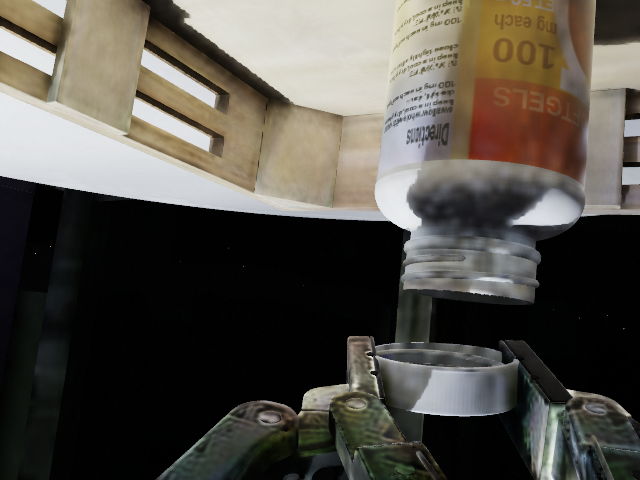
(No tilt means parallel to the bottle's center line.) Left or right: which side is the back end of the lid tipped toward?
Right

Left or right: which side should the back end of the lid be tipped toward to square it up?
Left

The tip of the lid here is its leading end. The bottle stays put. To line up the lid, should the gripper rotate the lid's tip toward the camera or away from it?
Rotate the tip 8° away from the camera.

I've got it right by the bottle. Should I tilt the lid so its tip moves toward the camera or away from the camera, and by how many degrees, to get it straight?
Tip away from the camera, 8°

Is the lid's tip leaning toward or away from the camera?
It's leaning toward the camera.

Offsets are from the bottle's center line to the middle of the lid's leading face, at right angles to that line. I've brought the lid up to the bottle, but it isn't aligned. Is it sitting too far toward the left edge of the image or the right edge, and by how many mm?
The left edge, 5 mm

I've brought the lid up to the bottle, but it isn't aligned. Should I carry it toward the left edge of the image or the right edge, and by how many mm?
The right edge, 5 mm

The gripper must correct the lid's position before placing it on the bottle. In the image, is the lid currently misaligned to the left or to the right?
To the left
